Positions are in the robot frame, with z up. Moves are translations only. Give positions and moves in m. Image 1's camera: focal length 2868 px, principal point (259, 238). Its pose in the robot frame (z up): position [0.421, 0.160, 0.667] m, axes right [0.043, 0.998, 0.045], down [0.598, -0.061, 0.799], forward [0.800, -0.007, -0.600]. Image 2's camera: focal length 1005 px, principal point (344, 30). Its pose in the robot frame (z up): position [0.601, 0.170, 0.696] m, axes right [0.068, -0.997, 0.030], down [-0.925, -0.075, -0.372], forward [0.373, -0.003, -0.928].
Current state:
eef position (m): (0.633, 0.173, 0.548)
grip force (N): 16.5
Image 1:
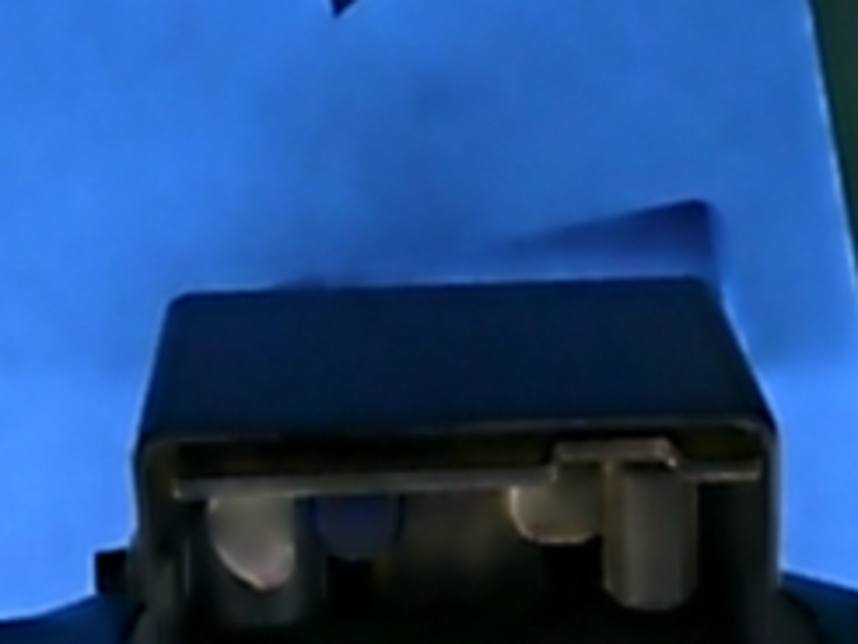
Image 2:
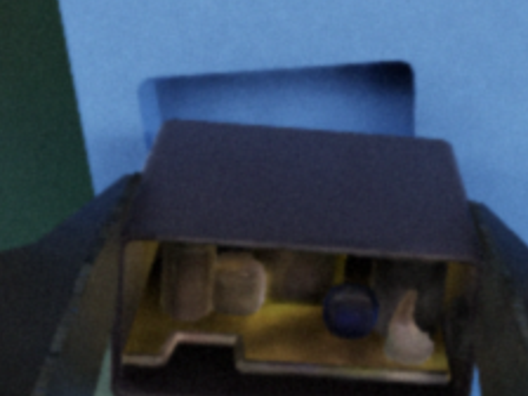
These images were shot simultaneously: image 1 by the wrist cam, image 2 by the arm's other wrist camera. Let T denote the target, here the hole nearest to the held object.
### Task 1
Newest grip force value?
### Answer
16.5 N
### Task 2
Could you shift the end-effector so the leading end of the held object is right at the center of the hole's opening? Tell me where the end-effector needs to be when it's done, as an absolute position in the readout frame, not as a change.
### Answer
(0.647, 0.178, 0.536)
